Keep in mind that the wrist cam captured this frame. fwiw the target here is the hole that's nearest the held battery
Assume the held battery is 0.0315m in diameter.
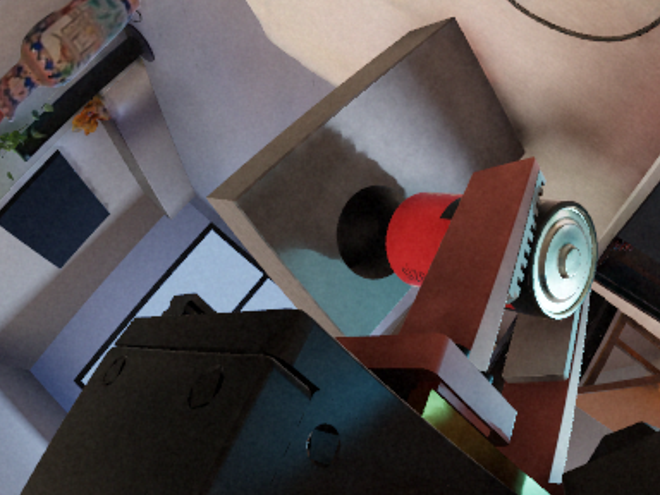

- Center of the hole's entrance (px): (377, 232)
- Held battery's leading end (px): (423, 239)
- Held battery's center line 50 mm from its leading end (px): (544, 258)
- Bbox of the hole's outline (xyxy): [336, 185, 414, 279]
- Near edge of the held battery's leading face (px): (385, 233)
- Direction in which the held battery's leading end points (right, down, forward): [-0.66, -0.03, 0.75]
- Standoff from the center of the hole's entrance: 13 mm
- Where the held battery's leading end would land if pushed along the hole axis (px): (399, 235)
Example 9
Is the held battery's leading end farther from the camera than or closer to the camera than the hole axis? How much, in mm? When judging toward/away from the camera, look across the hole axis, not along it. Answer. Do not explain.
Farther, 9 mm
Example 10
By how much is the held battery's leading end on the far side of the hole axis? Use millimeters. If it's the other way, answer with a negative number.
9
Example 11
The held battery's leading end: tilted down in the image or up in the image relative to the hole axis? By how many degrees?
Up, 1 deg
